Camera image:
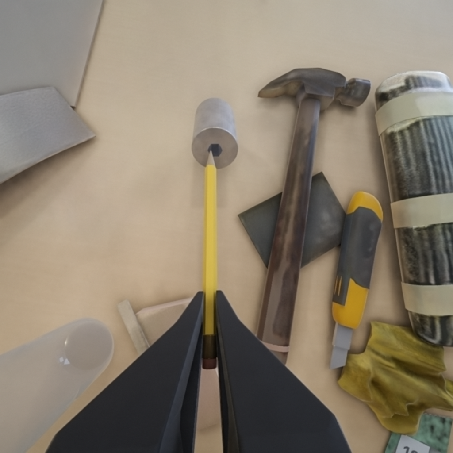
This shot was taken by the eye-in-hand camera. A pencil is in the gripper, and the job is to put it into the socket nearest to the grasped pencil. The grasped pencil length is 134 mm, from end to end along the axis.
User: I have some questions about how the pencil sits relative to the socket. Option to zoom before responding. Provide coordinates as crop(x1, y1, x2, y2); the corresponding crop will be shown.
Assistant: crop(160, 120, 260, 220)
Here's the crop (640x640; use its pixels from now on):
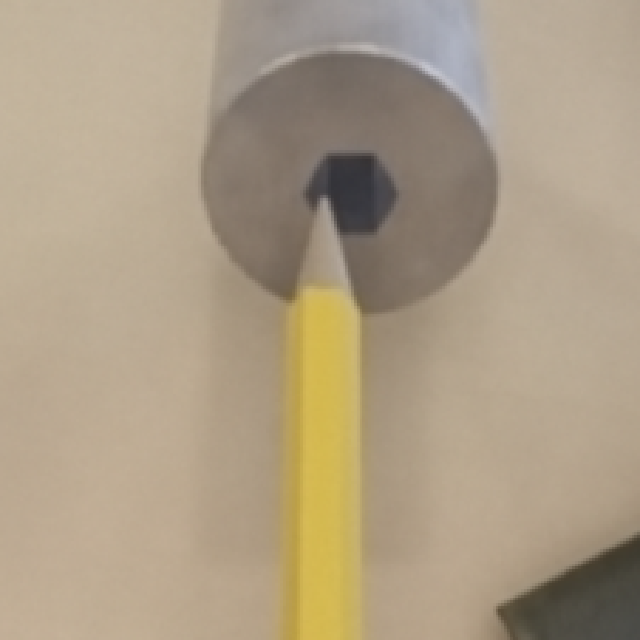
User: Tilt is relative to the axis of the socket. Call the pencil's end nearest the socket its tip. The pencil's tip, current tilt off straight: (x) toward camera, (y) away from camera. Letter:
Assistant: x
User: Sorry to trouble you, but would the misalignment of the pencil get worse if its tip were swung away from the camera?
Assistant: No
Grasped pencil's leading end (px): [324, 199]
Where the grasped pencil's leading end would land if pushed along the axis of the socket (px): [324, 142]
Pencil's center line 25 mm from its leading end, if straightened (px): [322, 337]
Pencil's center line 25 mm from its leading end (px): [322, 374]
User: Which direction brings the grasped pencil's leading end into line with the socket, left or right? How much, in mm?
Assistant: 3.3 mm right
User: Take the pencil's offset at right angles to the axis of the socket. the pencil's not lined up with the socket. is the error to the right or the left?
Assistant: to the left
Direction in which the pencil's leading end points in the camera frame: [-0.03, -0.91, 0.41]
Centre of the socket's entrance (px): [351, 194]
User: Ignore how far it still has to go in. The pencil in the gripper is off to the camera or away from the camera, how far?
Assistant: To the camera, 7.0 mm.
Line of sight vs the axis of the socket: 32°
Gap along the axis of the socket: 12.2 mm
